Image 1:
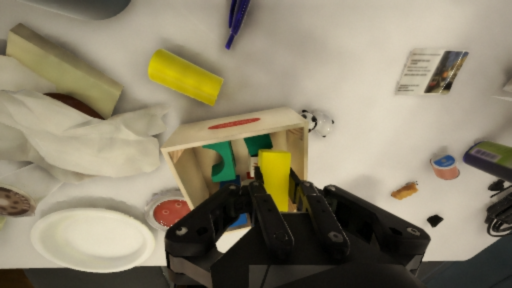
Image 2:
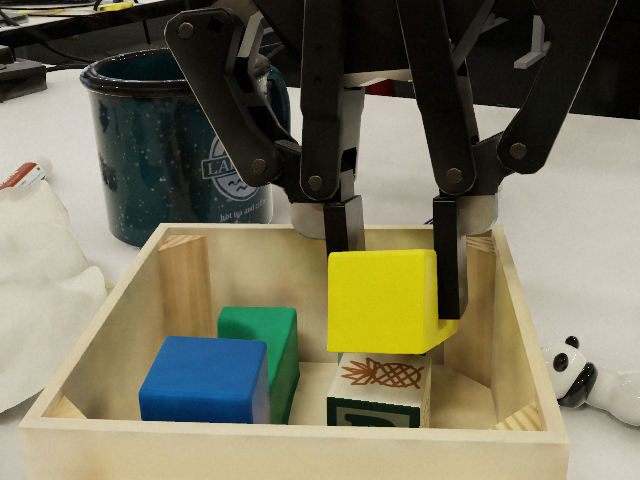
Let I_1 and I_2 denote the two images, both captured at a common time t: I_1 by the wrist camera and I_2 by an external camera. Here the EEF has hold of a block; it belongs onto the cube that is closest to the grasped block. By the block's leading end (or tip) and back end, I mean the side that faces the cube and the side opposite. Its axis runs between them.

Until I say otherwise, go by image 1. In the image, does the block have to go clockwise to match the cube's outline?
No.
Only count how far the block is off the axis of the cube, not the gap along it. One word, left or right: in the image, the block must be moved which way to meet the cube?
left
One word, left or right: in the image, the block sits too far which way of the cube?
right
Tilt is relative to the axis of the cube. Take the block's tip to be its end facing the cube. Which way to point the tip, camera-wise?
Toward the camera.
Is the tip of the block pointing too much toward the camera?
No
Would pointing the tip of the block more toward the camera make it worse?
No
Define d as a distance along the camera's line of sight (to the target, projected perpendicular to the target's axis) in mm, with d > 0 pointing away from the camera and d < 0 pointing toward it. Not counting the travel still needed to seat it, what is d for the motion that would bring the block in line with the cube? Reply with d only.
-4
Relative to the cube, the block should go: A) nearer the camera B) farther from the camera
A
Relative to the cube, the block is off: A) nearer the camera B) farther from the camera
B
